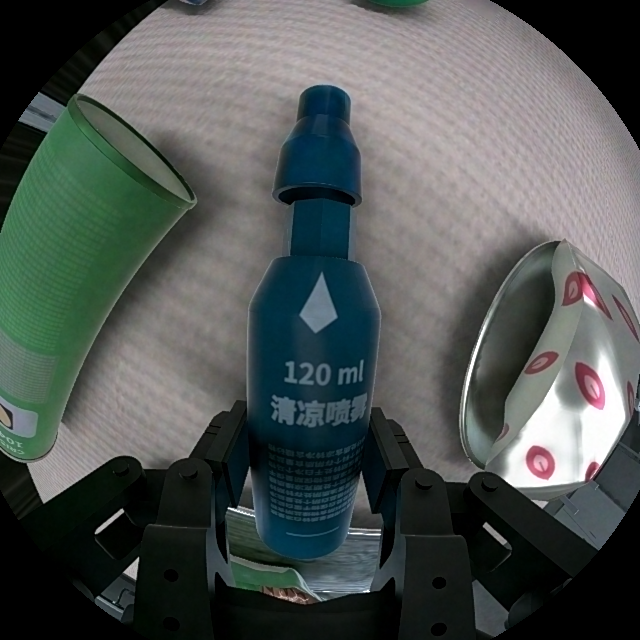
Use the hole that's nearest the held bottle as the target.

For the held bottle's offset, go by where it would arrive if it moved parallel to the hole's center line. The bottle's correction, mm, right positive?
-2 mm
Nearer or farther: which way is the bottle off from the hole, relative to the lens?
Farther
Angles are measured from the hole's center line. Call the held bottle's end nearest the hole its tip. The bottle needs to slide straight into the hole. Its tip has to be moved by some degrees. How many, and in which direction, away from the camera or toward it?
6 degrees, toward the camera.
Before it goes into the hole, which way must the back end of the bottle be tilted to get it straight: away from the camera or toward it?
The back end must be tilted 6° away from the camera.
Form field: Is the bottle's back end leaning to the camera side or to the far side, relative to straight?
The back end leans 6° to the camera side.
